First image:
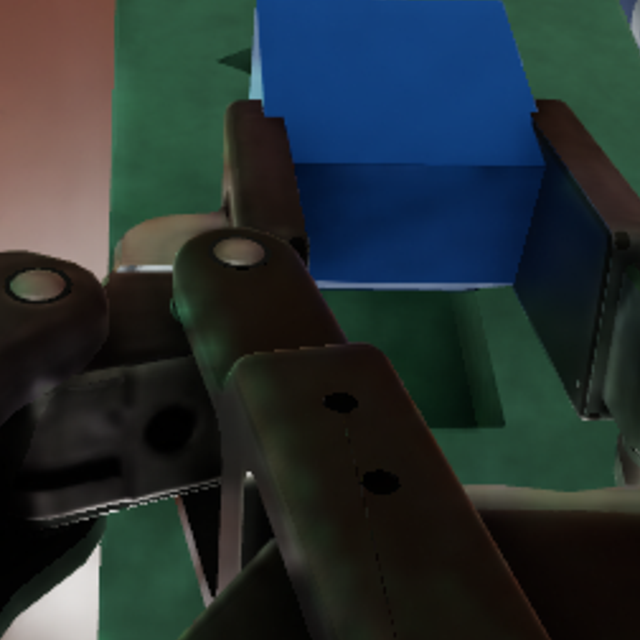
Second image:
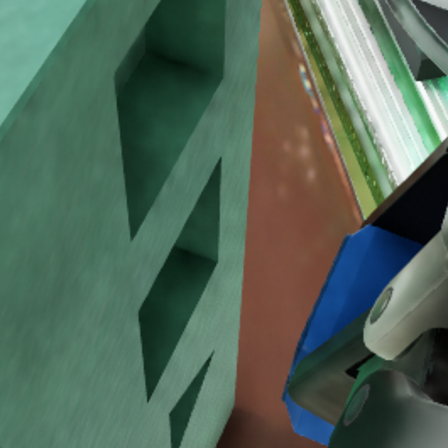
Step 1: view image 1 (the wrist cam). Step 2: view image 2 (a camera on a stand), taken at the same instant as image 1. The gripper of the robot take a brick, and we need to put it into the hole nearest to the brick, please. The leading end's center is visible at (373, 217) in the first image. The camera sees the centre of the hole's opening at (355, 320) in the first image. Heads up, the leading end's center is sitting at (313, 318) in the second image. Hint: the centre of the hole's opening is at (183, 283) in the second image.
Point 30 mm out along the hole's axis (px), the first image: (377, 176)
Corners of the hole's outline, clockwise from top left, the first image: (224, 226), (460, 225), (506, 427), (235, 430)
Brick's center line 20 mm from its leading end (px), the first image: (390, 99)
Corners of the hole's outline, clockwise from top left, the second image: (221, 154), (218, 262), (147, 404), (138, 312)
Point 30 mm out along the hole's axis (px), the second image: (328, 337)
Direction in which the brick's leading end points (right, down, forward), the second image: [-0.92, -0.38, 0.06]
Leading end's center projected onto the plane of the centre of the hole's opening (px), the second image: (184, 271)
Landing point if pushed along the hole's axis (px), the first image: (355, 341)
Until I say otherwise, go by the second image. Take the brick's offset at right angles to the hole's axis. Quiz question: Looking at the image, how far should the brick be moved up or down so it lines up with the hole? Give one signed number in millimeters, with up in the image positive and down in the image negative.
-2 mm
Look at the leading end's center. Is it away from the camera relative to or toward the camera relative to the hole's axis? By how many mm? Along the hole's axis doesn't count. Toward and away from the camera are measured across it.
Toward, 3 mm
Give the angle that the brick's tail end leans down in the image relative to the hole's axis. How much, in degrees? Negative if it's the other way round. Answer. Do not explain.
2.1
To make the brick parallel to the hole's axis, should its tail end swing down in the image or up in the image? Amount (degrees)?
Up, 2.1°
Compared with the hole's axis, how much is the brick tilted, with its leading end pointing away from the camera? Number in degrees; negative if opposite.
-2.5
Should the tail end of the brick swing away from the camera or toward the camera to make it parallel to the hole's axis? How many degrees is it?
Toward, 2.5°
